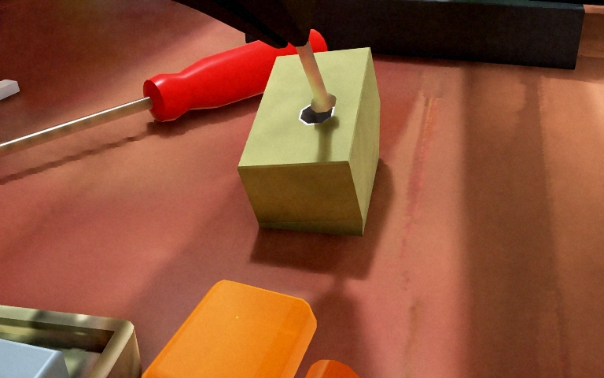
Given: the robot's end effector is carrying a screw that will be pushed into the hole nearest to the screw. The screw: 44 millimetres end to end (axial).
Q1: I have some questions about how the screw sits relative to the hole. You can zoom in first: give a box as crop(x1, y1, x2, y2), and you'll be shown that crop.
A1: crop(270, 10, 420, 160)
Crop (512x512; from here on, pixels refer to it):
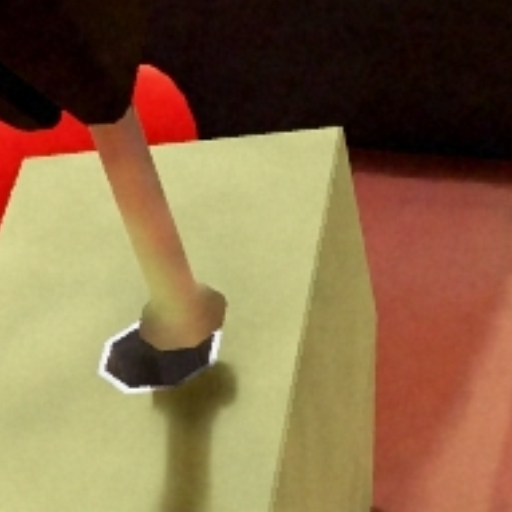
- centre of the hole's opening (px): (159,352)
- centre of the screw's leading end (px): (186,327)
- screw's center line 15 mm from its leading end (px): (137,188)
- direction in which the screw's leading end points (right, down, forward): [0.29, 0.67, 0.69]
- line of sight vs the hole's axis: 54°
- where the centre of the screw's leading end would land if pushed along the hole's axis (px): (194,358)

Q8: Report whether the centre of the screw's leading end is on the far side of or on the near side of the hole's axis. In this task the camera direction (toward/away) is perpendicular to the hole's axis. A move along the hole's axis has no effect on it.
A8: near side

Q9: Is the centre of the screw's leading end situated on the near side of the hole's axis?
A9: yes

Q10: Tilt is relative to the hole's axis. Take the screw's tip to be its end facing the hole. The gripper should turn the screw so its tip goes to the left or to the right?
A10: So the tip goes to the left.

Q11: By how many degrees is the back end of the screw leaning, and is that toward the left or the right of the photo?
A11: 4°, toward the left.

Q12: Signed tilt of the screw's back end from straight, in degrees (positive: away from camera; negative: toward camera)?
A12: -2°

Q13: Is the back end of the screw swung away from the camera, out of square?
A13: No

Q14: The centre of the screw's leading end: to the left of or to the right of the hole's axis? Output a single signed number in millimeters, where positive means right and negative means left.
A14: 2.8
